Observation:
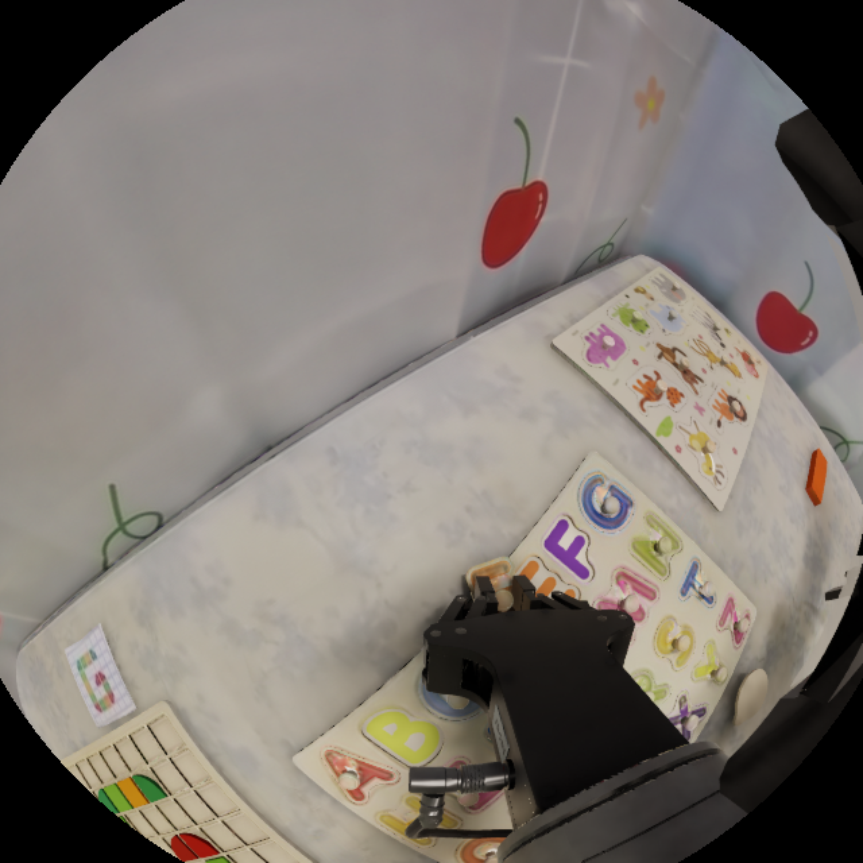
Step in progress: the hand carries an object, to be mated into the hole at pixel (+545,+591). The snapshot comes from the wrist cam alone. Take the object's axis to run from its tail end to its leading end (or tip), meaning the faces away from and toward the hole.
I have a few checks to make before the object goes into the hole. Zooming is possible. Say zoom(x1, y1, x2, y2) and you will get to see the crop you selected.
zoom(400, 440, 660, 700)
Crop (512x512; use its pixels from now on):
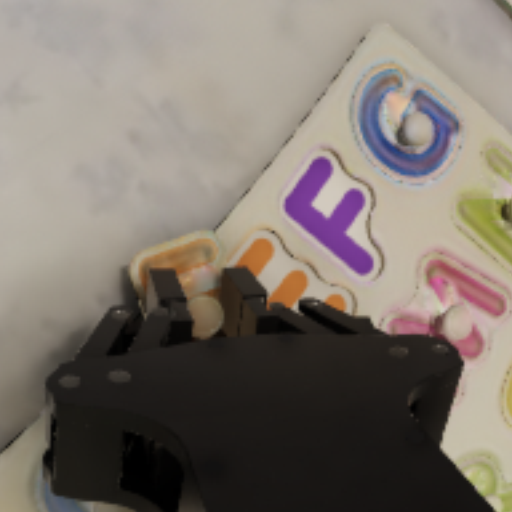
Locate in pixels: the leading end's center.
(196, 309)
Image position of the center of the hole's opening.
(286, 299)
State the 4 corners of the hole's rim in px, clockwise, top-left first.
(259, 218), (364, 300), (311, 378), (201, 295)
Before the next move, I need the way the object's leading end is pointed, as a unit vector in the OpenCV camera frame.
[-0.04, 0.54, 0.84]
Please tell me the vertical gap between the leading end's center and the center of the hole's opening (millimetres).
6
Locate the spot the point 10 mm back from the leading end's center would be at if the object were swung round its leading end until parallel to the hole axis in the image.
(205, 309)
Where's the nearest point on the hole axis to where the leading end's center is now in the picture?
(293, 298)
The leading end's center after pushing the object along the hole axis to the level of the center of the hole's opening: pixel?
(191, 310)
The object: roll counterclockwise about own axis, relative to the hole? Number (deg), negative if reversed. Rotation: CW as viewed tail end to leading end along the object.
-30
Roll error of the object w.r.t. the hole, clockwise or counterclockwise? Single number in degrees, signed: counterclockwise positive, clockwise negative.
-30
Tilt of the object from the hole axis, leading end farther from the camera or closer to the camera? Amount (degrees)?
1 degree farther
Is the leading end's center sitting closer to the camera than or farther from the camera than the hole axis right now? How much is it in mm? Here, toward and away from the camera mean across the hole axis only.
31 mm closer
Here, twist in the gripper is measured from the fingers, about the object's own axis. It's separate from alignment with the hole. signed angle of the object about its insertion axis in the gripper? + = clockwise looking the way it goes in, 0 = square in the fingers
-20°
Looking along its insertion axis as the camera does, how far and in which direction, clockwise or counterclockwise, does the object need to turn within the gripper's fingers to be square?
It needs to turn 20° clockwise in the fingers.
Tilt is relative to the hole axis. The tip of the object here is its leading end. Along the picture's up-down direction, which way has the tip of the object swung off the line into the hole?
Downward
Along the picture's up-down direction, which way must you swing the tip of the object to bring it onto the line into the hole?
Upward
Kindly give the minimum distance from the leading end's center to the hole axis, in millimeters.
31
